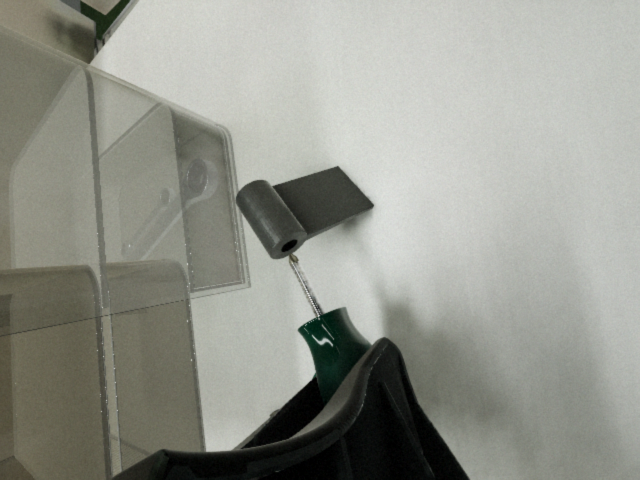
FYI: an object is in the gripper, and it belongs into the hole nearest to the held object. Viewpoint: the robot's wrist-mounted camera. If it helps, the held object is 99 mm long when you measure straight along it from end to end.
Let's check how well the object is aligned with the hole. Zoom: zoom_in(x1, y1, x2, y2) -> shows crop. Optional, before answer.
zoom_in(250, 220, 350, 320)
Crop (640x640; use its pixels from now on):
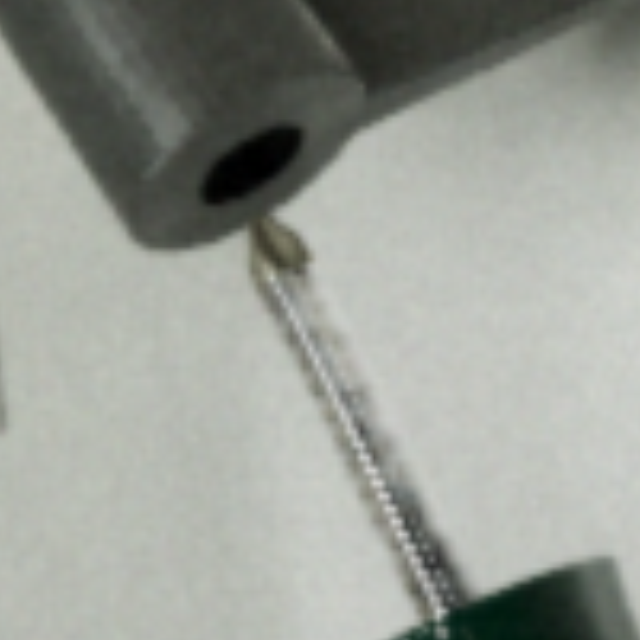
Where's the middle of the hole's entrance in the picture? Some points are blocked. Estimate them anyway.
x=251, y=165
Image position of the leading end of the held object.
x=257, y=219
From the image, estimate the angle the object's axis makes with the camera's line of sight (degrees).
70°
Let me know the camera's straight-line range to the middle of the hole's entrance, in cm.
14.9 cm
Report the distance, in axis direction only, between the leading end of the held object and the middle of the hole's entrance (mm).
2.2 mm
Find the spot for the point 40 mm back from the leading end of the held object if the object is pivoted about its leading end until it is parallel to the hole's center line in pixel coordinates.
x=507, y=585
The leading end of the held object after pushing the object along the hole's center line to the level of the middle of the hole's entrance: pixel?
x=245, y=201
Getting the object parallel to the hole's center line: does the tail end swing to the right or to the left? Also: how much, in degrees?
Right, 8°
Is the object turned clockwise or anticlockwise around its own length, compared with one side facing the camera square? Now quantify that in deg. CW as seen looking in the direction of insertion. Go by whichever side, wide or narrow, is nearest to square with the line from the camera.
Unclear from this view: probably between 35° clockwise and 9° anticlockwise. I'd look again from closer, or from another side.
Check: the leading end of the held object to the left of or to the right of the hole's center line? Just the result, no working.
Left
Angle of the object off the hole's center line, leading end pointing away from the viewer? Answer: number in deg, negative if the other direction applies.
-2
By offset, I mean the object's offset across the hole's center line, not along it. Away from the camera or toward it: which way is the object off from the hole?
away
